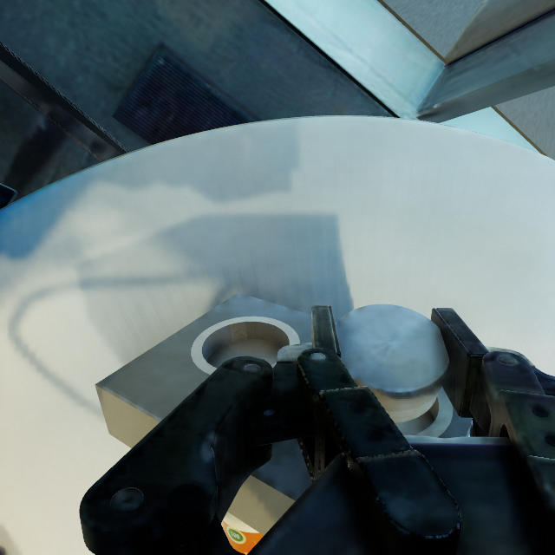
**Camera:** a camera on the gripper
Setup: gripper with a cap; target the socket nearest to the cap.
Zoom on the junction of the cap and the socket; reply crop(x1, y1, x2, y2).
crop(270, 290, 470, 490)
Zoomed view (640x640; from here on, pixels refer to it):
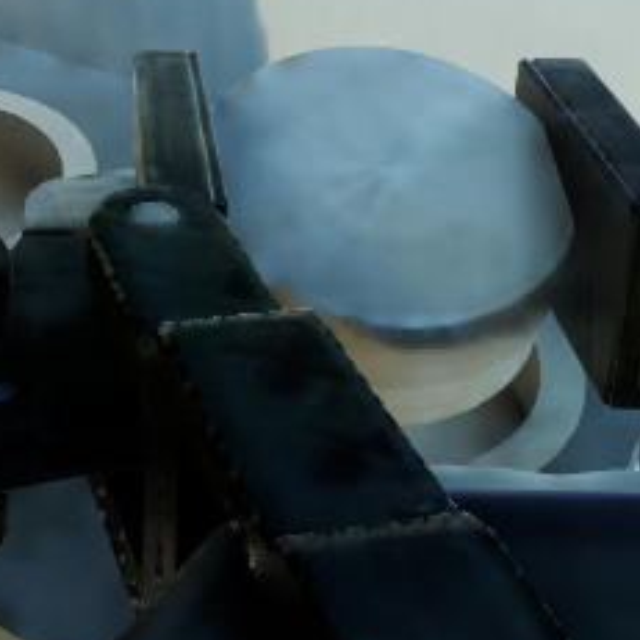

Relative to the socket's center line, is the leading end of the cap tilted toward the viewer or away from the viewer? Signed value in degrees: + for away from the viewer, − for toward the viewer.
13.2

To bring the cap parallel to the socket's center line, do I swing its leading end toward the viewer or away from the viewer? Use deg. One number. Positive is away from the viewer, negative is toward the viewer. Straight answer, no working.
-13.2

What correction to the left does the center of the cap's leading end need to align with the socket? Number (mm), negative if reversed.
-0.2

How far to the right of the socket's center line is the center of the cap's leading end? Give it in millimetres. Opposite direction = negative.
-0.2

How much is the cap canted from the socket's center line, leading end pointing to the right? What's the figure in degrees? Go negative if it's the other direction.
-3.3

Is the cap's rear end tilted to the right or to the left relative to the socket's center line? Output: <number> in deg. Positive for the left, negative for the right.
-3.3

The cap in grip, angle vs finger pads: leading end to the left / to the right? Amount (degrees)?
right, 2.1°

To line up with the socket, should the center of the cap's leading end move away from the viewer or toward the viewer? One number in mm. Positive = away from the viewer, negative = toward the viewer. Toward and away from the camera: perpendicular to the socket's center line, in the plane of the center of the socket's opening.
5.3

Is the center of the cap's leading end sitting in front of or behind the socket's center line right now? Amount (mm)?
in front, 5.3 mm

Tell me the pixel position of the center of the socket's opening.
(361, 344)

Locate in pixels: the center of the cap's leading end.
(364, 276)

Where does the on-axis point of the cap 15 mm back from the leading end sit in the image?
(378, 188)

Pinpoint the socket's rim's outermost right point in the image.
(540, 367)

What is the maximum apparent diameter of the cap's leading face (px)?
349 px

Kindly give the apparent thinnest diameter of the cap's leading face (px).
266 px

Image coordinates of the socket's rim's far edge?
(368, 241)

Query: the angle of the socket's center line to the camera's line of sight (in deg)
49.3°

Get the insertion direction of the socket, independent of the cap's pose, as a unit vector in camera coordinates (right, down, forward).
[0.05, 0.89, 0.44]

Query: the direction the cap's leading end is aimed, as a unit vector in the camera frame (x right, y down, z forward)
[0.05, 0.77, 0.64]

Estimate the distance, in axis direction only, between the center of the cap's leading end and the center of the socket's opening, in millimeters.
14.4 mm

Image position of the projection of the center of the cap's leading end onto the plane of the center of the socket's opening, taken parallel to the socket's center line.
(358, 375)
